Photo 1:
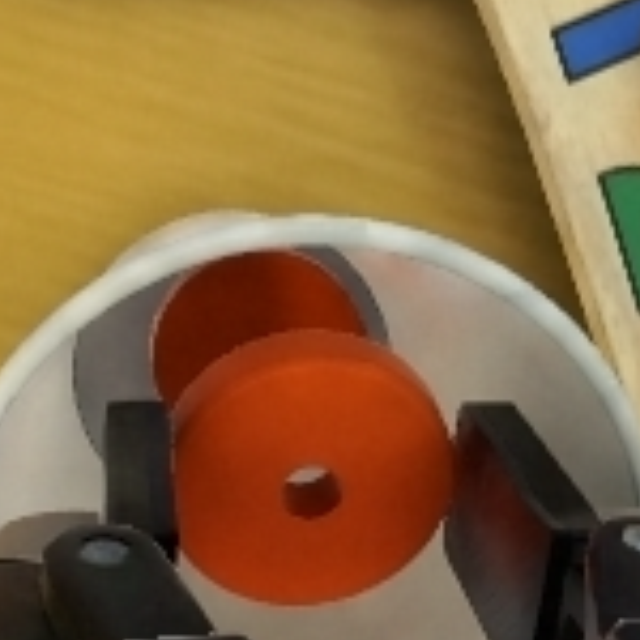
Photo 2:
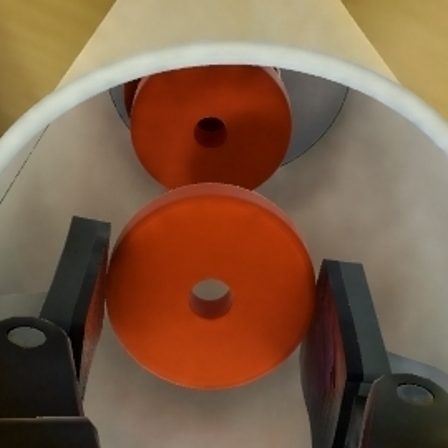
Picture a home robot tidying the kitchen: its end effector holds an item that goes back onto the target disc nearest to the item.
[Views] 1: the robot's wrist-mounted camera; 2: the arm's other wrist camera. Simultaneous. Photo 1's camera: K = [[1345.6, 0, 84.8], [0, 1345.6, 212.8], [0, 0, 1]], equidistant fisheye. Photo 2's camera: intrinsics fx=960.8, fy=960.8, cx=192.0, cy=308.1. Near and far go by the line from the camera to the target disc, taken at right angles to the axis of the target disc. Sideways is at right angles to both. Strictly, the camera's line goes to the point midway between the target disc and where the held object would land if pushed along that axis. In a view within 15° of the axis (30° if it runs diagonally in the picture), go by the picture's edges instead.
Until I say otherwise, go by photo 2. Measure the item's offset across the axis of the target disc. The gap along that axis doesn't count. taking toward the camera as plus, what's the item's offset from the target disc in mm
-2 mm

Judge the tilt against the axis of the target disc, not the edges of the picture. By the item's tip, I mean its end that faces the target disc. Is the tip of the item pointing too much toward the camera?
No

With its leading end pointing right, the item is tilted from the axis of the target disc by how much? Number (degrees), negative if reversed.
-1

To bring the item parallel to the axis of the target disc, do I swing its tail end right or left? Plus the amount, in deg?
left, 1°
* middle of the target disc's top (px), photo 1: [261, 360]
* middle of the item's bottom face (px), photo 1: [301, 453]
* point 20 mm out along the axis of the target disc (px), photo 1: [275, 393]
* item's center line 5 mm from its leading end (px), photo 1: [306, 473]
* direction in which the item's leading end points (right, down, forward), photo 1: [0.01, -0.36, 0.93]
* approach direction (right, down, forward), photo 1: [0.02, -0.15, 0.99]
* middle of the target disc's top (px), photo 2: [211, 133]
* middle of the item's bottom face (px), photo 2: [209, 278]
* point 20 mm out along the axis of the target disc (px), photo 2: [210, 176]
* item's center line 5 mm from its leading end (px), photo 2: [210, 288]
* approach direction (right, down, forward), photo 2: [0.02, -0.60, 0.80]
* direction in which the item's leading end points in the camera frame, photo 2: [0.00, -0.41, 0.91]
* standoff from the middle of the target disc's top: 55 mm
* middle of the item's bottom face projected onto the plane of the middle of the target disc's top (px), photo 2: [212, 142]
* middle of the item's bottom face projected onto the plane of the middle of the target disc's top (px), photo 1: [258, 348]
